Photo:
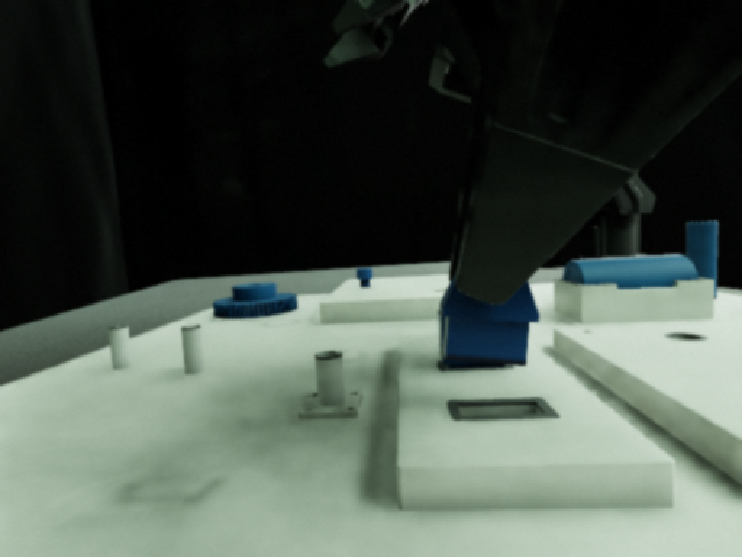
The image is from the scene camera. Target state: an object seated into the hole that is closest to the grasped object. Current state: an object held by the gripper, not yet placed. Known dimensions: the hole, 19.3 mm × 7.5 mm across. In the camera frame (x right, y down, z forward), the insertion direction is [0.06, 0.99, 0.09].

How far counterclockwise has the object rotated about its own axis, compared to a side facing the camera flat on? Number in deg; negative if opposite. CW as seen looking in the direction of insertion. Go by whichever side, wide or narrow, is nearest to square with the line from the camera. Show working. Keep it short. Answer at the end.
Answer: Across its lower end, its midline runs from [444, 356] to [522, 361]
Square to the camera, that would run from [444, 354] to [523, 364]
So it's rolled about 11° counterclockwise
Answer: +11
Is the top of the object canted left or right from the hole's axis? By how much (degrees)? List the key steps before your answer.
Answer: Lower end at [482, 359]
10 mm back along its center line: [486, 317]
If it were straight, that would be at [481, 317]
The difference has a component of 4.7 px right
At about 4.4 px/mm, that's 4.7 / 4.4 = 1.1 mm
Its top leans asin(1.1 / 10) = 6° that way, so its lower end points left
Answer: right, 6°
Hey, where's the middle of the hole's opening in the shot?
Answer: [499, 408]
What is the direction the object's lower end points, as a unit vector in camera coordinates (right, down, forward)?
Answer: [-0.05, 0.99, 0.09]
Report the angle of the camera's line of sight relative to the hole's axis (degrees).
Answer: 68°
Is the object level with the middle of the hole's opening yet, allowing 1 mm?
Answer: no
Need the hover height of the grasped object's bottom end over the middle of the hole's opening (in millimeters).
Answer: 12.1 mm
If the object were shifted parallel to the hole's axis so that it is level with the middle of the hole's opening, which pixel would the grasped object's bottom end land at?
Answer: [484, 408]
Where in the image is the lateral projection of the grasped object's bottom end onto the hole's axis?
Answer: [497, 358]
